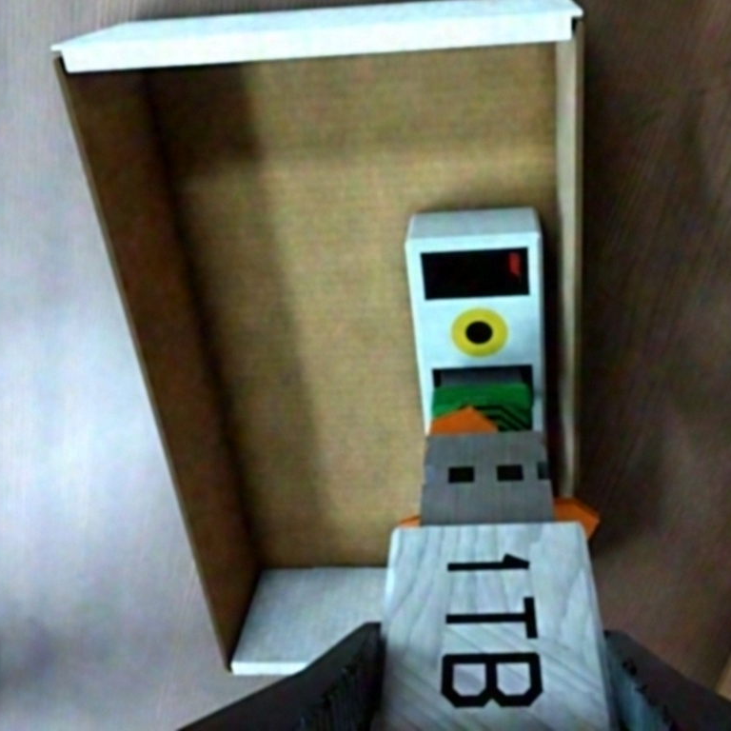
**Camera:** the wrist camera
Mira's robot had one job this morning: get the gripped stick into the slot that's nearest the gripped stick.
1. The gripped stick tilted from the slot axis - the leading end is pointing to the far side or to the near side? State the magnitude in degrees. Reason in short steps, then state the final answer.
If it were straight, the gripped stick would be seen about 40° from end-on
It's seen about 41° from end-on
Its tail end leans 41 - 40 = 1° to the far side, so its leading end points to the near side
Answer: 1° to the near side
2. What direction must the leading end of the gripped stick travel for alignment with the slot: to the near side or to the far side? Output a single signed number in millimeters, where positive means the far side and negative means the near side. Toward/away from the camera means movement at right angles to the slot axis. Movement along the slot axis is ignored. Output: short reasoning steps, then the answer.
Leading end at [485, 447], slot at [475, 274]
Gap along the axis ≈ 92.0 mm
Pushed straight in, it lands at [482, 296]
Its miss has a component of 22.2 px to the far side
Scale that way ≈ 2.19 px/mm
Offset = 22.2 / 2.19 = 10.1 mm
Answer: -10.1
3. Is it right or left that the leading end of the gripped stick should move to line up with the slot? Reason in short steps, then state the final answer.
Leading end at [485, 447], slot at [475, 274]
Gap along the axis ≈ 92.0 mm
Pushed straight in, it lands at [482, 296]
Its miss has a component of 7.3 px right
Scale that way ≈ 2.48 px/mm
Offset = 7.3 / 2.48 = 2.9 mm
Answer: left
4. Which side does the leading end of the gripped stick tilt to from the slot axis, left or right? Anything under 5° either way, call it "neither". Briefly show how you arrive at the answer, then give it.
Leading end at [485, 447]
50 mm back along its center line: [490, 593]
If it were straight, that would be at [487, 590]
The difference has a component of 2.5 px right
At about 4.31 px/mm, that's 2.5 / 4.31 = 0.6 mm
Its tail end leans asin(0.6 / 50) = 1° that way, so its leading end points left
Answer: neither
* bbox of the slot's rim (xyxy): [424, 251, 525, 296]
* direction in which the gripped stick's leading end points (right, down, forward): [0.04, -0.43, 0.90]
